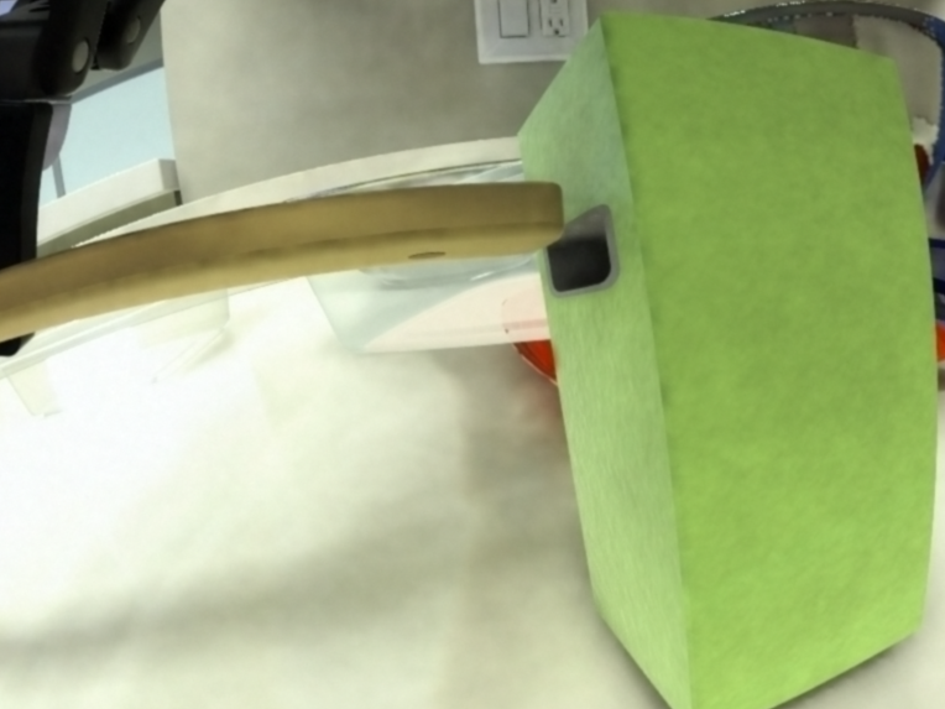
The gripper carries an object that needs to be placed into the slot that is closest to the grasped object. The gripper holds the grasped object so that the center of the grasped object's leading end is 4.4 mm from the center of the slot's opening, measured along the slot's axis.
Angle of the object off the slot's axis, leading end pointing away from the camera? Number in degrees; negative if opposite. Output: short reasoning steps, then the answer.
If it were straight, the object would be seen about 74° from end-on
It's seen about 72° from end-on
Its back end leans 74 - 72 = 2° toward the camera, so its leading end points away from the camera
=> +2
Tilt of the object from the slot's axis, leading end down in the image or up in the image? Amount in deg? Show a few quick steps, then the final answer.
Leading end at [545, 223]
50 mm back along its center line: [143, 268]
If it were straight, that would be at [156, 309]
The difference has a component of 42.7 px up in the image
At about 8.1 px/mm, that's 42.7 / 8.1 = 5.3 mm
Its back end leans asin(5.3 / 50) = 6° that way, so its leading end points down in the image
=> Down, 6 degrees
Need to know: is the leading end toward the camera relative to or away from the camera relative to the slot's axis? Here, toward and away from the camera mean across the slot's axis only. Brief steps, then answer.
Leading end at [545, 223], slot at [574, 258]
Gap along the axis ≈ 4.4 mm
Pushed straight in, it lands at [578, 219]
Its miss has a component of 9.1 px toward the camera
Scale that way ≈ 2.43 px/mm
Offset = 9.1 / 2.43 = 3.7 mm
=> Toward
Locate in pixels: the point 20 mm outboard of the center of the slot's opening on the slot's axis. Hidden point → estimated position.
[425, 282]
